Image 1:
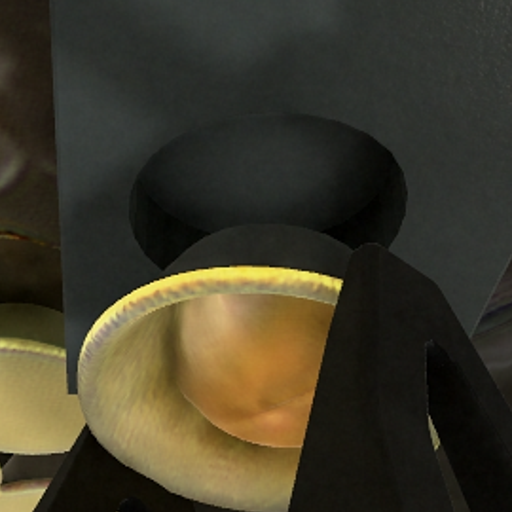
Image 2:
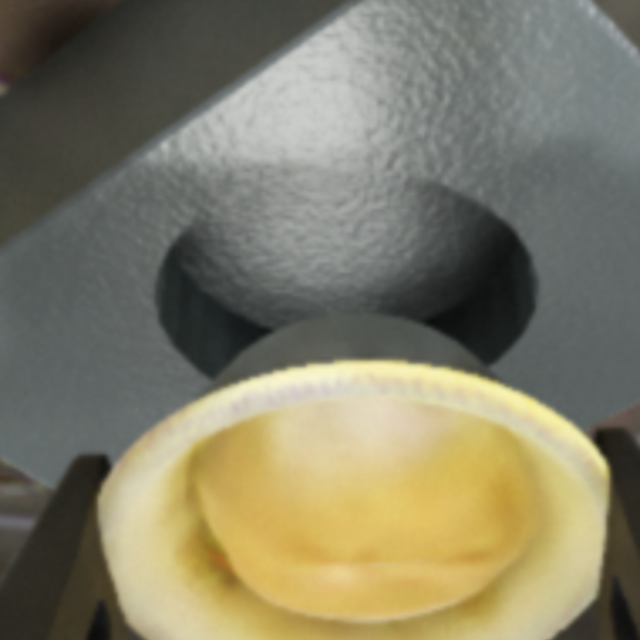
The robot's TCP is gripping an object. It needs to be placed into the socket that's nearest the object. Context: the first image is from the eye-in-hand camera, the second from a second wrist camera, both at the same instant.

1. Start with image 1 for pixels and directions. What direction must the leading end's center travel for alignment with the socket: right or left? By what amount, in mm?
0 mm
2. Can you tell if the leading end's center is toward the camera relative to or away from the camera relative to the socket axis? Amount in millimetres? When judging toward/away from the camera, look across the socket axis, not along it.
toward, 1 mm
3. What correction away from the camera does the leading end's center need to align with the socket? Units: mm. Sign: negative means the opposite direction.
1
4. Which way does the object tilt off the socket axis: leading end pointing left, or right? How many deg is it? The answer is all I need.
right, 6 deg
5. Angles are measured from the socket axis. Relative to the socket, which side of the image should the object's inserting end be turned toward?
Left
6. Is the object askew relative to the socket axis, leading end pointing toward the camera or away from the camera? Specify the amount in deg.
away, 7 deg
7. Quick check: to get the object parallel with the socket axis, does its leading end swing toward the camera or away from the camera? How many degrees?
toward, 7 deg
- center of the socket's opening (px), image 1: (269, 215)
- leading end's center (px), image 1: (273, 296)
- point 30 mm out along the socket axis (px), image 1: (275, 370)
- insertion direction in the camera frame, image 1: [0.00, -0.81, 0.59]
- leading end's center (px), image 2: (353, 416)
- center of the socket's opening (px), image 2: (346, 306)
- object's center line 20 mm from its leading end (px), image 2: (357, 550)
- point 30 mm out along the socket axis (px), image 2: (350, 513)
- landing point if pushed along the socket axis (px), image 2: (351, 304)
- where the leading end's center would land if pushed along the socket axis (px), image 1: (270, 213)
